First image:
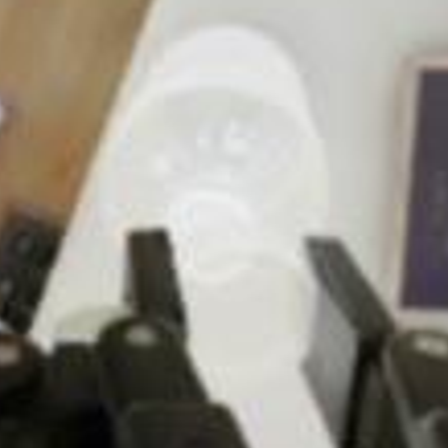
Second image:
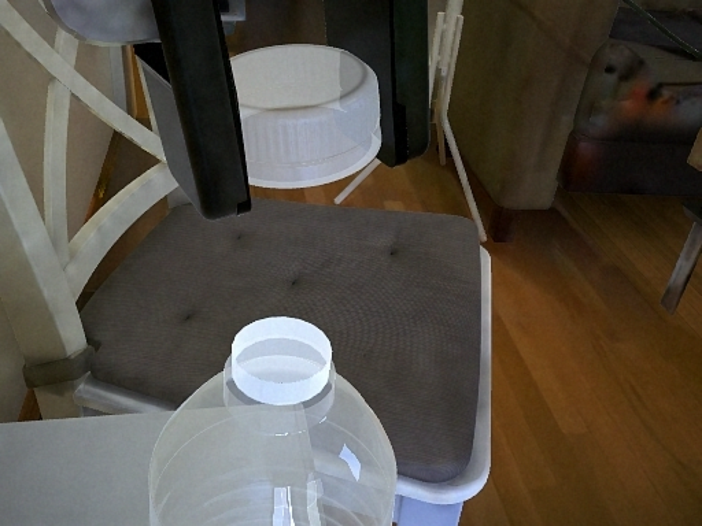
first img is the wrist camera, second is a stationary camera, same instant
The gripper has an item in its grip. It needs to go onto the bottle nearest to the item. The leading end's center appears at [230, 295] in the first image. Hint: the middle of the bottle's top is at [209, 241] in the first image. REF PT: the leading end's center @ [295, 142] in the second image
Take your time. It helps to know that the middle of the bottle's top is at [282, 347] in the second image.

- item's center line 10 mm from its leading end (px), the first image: [239, 317]
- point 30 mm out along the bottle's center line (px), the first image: [204, 290]
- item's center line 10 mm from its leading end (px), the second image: [290, 83]
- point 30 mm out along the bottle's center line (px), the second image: [289, 231]
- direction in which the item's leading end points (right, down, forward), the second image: [0.03, 0.77, 0.64]
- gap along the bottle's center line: 53.2 mm
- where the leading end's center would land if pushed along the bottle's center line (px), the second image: [280, 380]
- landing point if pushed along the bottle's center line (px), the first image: [232, 206]
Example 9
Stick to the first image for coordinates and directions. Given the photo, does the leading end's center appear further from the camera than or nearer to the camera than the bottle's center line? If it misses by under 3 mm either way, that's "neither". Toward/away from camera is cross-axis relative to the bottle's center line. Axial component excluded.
nearer
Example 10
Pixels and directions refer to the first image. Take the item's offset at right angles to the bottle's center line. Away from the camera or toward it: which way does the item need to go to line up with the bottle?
away
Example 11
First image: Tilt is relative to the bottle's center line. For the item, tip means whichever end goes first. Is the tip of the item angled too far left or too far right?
Too far left
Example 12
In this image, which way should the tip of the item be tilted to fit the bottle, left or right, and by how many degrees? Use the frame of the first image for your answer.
Right, 10 degrees
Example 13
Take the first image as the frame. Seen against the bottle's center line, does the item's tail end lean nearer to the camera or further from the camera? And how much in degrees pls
nearer, 1°
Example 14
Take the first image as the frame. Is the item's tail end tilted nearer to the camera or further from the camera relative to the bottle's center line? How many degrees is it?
nearer, 1°
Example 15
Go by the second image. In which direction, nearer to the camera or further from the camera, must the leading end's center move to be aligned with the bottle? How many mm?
further, 10.4 mm
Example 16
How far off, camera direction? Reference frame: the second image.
10.4 mm too close to the camera.
